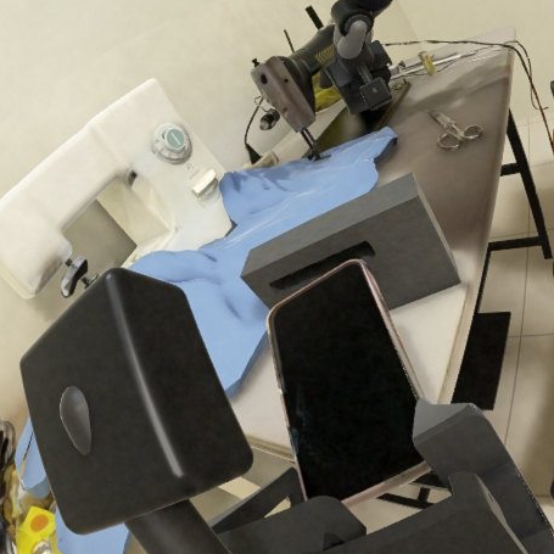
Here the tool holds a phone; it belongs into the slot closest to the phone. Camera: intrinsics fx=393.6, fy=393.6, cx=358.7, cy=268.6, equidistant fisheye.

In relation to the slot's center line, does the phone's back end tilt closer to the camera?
Yes

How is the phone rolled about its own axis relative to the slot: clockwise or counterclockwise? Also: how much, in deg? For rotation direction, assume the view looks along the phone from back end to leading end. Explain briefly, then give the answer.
Across its leading end, its midline runs from (276, 309) to (353, 262)
Matched to the slot, that would run from (276, 309) to (353, 262)
So it's rolled about 0°
So: 0 degrees

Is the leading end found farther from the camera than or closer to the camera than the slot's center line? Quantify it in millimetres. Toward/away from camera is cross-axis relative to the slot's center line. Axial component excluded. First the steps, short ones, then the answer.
Leading end at (313, 286), slot at (320, 270)
Gap along the axis ≈ 17.1 mm
Pushed straight in, it lands at (316, 270)
Its miss has a component of 0.9 px farther from the camera
Scale that way ≈ 1.07 px/mm
Offset = 0.9 / 1.07 = 0.8 mm
So: 0.8 mm farther

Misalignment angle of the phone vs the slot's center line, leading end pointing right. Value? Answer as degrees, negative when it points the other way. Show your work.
Leading end at (313, 286)
50 mm back along its center line: (328, 338)
If it were straight, that would be at (306, 340)
The difference has a component of 22.1 px right
At about 1.66 px/mm, that's 22.1 / 1.66 = 13.3 mm
Its back end leans asin(13.3 / 50) = 15° that way, so its leading end points left
So: -15
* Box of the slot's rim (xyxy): [268, 240, 374, 295]
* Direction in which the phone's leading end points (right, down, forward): [-0.26, -0.60, 0.76]
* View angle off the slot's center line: 39 degrees
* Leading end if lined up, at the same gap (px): (318, 285)
